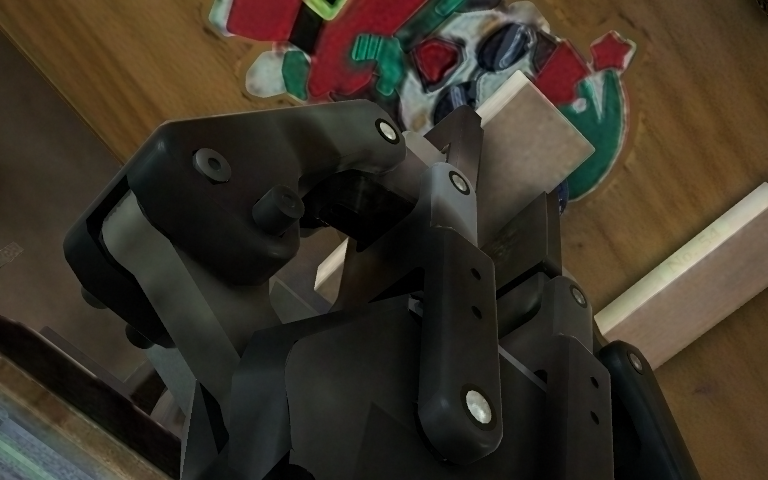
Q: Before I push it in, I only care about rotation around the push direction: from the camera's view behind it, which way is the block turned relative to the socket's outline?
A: Counterclockwise
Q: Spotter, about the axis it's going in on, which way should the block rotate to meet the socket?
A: Clockwise
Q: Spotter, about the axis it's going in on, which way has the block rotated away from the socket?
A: Counterclockwise
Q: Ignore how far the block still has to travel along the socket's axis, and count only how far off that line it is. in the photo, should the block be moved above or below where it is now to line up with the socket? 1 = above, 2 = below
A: 1
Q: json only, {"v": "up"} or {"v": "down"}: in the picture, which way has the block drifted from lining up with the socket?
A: {"v": "down"}
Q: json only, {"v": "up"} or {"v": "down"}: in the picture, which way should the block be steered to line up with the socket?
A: {"v": "up"}
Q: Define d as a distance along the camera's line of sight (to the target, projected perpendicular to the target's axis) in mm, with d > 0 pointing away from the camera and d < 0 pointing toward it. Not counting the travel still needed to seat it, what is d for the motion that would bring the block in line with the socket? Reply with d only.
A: -4.8
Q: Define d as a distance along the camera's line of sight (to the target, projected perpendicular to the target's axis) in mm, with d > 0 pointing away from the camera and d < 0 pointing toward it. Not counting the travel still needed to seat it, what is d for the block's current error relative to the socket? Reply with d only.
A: 4.8
